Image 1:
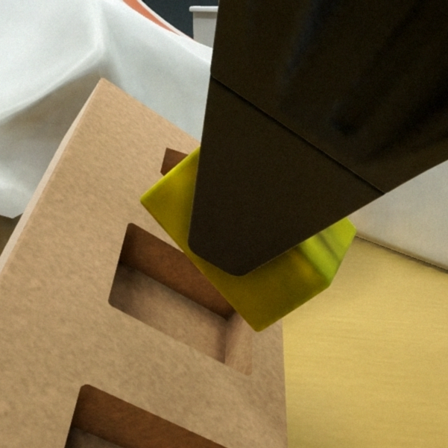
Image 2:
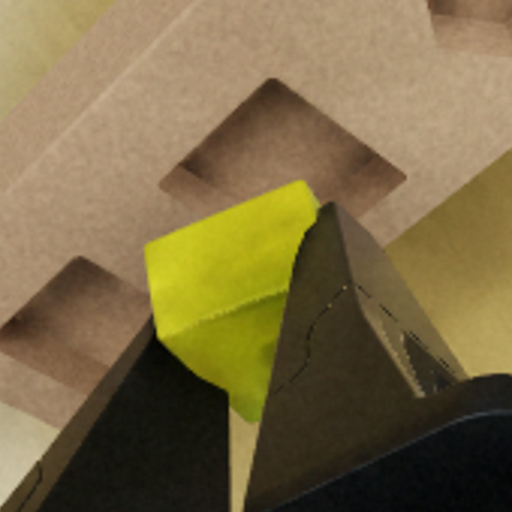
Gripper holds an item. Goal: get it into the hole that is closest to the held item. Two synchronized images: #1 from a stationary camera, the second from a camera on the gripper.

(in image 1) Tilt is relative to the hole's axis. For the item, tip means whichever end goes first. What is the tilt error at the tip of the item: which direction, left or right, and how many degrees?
Left, 9°
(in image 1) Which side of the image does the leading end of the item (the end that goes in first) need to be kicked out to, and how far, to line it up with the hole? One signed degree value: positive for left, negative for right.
-9°
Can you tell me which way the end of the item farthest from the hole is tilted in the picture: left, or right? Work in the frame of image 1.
Right
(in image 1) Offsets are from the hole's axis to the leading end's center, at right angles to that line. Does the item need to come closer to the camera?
No.
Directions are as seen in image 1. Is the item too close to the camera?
Yes.
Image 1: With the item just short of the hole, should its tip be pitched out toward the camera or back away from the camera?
Out toward the camera
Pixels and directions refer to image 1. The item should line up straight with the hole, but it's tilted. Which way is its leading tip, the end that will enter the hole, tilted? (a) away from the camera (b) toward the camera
a
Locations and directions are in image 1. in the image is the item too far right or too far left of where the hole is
too far left
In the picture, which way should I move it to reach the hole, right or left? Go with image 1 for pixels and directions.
right
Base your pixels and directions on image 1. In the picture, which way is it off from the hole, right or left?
left
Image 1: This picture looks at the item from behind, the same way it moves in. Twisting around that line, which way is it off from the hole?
Clockwise.
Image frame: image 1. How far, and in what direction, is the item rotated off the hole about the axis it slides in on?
20 degrees clockwise
